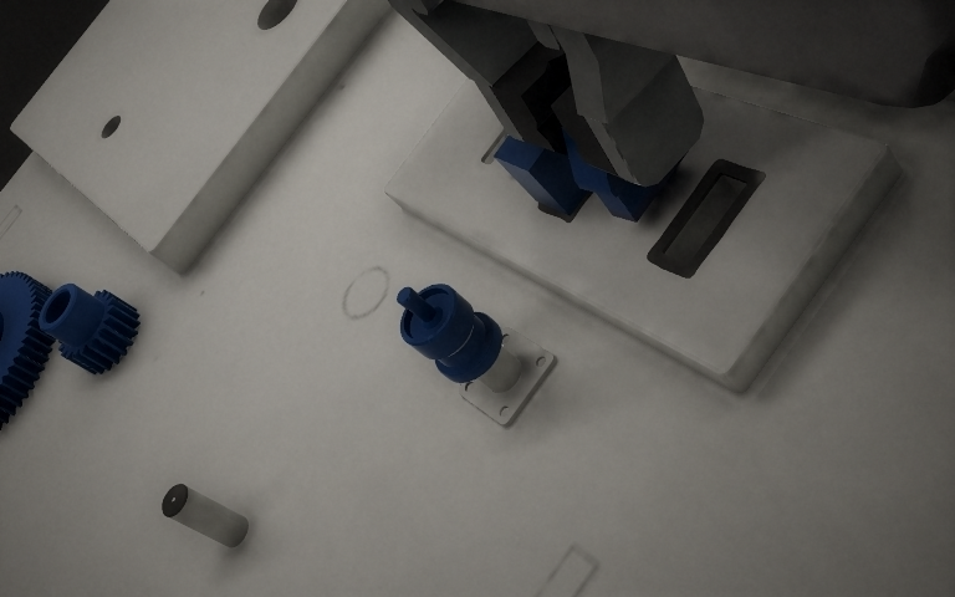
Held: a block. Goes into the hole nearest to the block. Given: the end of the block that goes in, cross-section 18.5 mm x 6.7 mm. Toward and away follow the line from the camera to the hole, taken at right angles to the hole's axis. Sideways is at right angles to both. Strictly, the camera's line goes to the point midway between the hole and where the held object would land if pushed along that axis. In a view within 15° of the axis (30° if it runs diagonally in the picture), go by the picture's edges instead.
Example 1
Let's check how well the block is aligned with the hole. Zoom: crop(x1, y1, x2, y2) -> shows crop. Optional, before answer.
crop(550, 70, 840, 360)
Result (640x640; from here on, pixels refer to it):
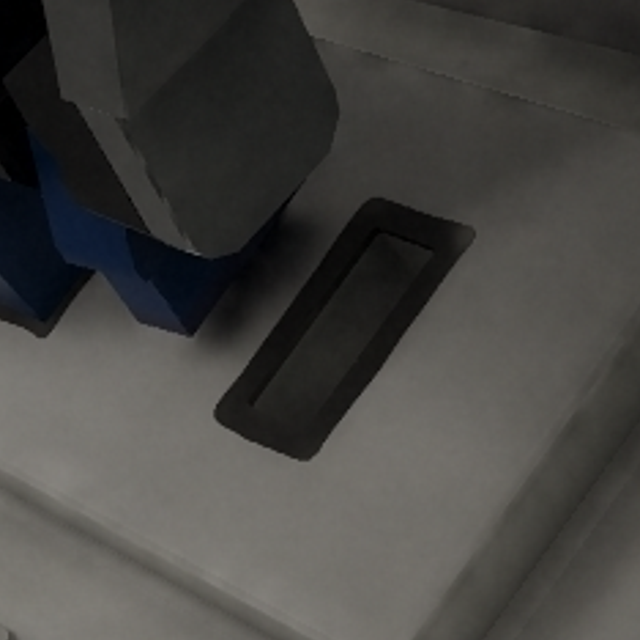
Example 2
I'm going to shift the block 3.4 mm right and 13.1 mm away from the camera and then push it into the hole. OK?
Not yet. That move goes the wrong way. Tilt the block's upper end 5 degrees left and 2 degrees towards the camera, pivoting on its lower end. Roll it 6 degrees clockwise, as seen from its upper end. Move the block 3.4 mm right and 13.1 mm towards the camera. Then guide it straight in.
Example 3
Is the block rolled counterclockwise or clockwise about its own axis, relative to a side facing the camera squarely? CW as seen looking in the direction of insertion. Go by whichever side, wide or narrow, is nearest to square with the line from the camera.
counterclockwise
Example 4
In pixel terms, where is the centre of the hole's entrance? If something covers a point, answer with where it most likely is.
(340, 327)
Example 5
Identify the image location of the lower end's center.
(222, 249)
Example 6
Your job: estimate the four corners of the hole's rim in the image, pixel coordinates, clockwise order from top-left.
(374, 224), (438, 248), (304, 432), (243, 404)
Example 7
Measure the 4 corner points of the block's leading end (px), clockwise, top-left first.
(252, 164), (308, 176), (191, 338), (137, 322)
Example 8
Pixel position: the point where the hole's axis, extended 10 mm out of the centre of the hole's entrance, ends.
(286, 261)
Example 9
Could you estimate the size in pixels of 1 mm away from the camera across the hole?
8.4
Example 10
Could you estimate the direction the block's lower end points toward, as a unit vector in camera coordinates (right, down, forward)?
[0.52, 0.57, 0.64]
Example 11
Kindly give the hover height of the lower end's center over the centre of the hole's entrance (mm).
3.6 mm
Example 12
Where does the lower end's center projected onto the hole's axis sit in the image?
(321, 304)
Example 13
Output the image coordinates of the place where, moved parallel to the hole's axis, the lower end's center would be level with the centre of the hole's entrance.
(241, 271)
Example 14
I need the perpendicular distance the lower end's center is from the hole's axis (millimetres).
13.5 mm
